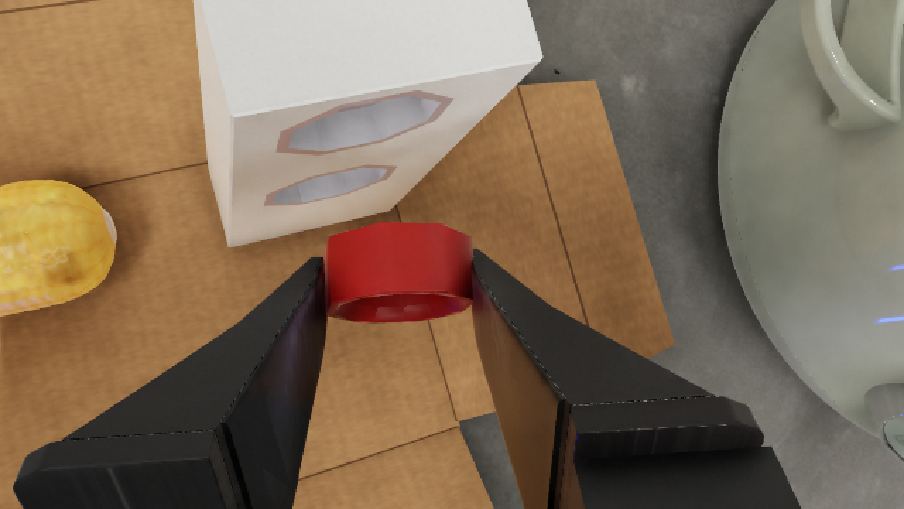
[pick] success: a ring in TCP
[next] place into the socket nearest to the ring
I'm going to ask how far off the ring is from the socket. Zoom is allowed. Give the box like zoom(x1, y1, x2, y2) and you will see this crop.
zoom(210, 30, 570, 390)
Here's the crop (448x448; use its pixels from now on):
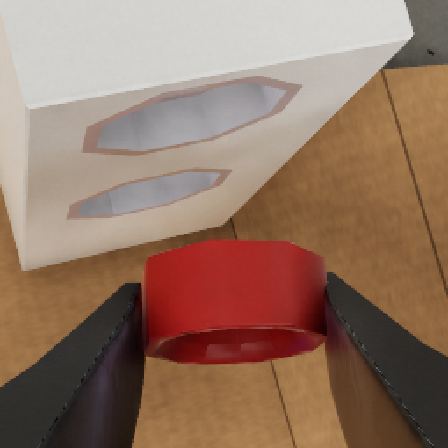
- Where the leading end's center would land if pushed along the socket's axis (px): (192, 122)
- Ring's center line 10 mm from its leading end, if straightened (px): (245, 319)
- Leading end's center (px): (231, 266)
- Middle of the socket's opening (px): (191, 119)
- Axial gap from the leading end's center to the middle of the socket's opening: 27.8 mm
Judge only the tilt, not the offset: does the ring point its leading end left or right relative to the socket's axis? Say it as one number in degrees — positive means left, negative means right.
-12
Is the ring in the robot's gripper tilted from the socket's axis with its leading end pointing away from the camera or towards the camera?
Away
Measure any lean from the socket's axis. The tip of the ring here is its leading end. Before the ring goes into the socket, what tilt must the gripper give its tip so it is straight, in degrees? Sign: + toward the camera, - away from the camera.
+11°
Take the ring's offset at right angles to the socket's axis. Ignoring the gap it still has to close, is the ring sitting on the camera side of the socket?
No
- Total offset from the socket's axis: 2.7 mm
